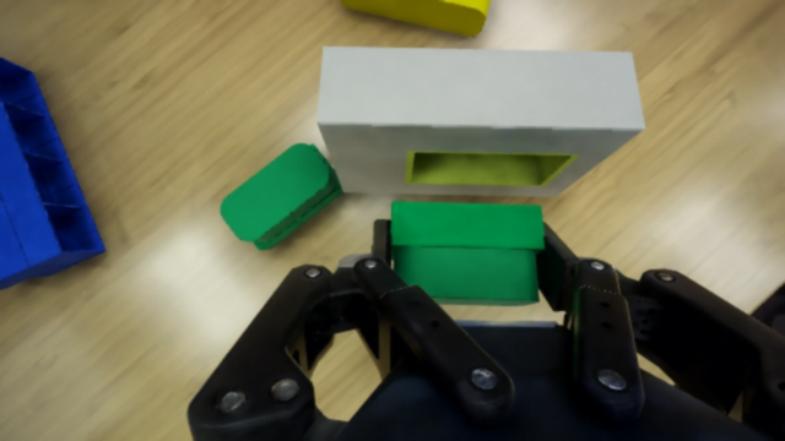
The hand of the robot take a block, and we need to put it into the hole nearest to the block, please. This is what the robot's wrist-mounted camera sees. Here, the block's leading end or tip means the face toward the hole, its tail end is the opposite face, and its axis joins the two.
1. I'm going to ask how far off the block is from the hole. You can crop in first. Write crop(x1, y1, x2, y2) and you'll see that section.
crop(280, 31, 690, 441)
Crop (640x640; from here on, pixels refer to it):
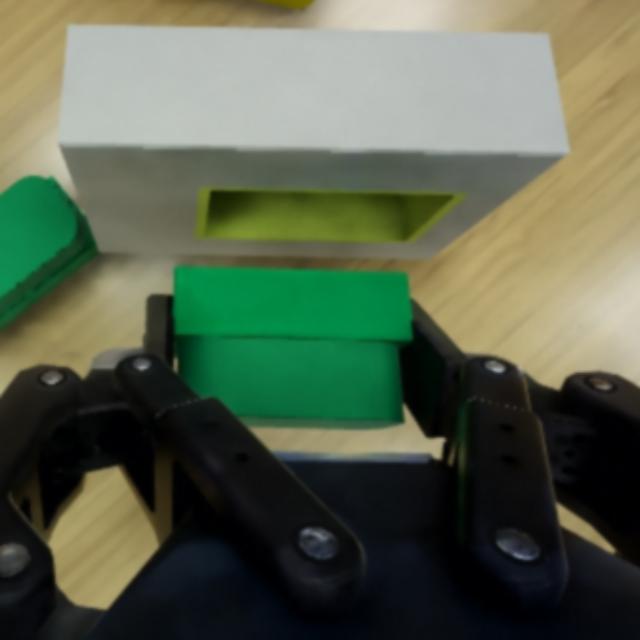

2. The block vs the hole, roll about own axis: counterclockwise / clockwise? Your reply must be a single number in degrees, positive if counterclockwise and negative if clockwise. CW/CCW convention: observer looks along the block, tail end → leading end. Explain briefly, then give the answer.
Across its leading end, its midline runs from (173, 284) to (387, 290)
Matched to the hole, that would run from (173, 284) to (388, 290)
So it's rolled about 0°
=> 0

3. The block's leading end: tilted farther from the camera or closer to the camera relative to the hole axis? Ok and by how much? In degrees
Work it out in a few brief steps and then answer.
If it were straight, the block would be seen about 74° from end-on
It's seen about 71° from end-on
Its tail end leans 74 - 71 = 3° closer to the camera, so its leading end points farther from the camera
=> farther, 3°

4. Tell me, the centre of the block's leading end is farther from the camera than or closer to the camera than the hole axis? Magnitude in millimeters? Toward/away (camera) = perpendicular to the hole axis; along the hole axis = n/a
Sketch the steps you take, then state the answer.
Leading end at (280, 287), hole at (317, 218)
Gap along the axis ≈ 22.2 mm
Pushed straight in, it lands at (278, 217)
Its miss has a component of 3.4 px closer to the camera
Scale that way ≈ 1.3 px/mm
Offset = 3.4 / 1.3 = 2.6 mm
=> closer, 2.6 mm

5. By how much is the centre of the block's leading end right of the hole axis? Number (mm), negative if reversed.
-11.4

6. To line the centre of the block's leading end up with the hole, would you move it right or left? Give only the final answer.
right
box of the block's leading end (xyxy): [173, 265, 409, 305]
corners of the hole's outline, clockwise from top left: (210, 190), (455, 195), (405, 241), (204, 237)
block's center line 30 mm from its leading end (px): (284, 390)
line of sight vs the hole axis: 67°
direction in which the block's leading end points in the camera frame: [0.03, -0.95, 0.31]
